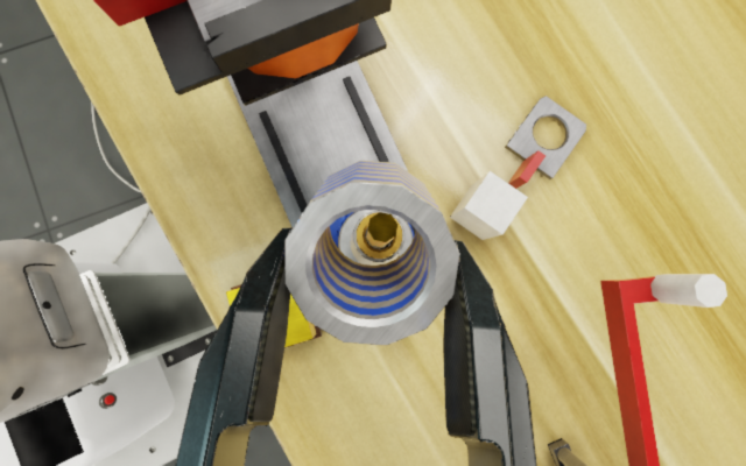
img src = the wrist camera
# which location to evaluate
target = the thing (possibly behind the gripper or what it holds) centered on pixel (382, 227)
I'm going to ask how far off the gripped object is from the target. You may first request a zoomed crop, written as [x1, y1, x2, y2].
[280, 130, 470, 320]
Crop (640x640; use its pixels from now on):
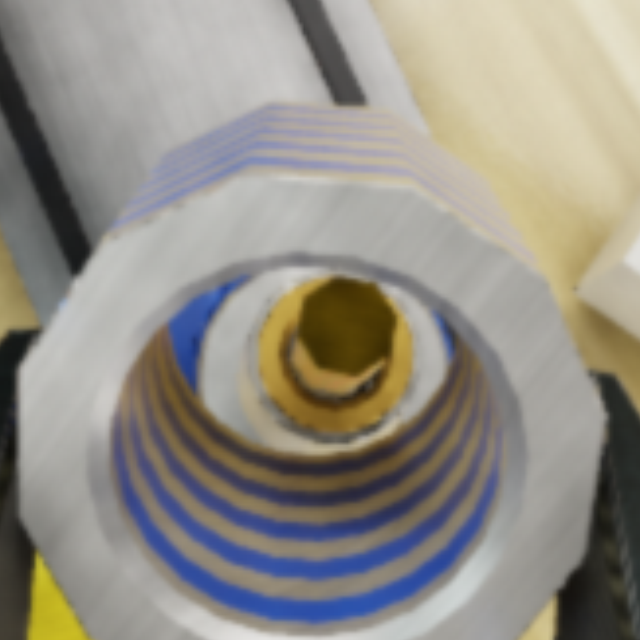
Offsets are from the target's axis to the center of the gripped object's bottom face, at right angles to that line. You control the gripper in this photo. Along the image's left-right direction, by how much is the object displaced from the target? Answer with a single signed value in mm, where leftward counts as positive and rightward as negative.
+4.2 mm
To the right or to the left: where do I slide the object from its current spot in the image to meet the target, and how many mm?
To the right, 4.2 mm
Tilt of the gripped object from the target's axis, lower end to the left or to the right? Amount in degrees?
2.3° right
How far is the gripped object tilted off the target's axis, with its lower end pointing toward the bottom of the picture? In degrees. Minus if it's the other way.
-22.8
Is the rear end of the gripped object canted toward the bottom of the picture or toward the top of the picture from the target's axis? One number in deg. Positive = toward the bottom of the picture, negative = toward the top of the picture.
22.8
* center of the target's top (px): (347, 326)
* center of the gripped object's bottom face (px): (313, 315)
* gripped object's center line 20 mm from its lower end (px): (311, 372)
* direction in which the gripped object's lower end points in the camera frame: [0.01, -0.30, 0.96]
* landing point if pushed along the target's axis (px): (311, 324)
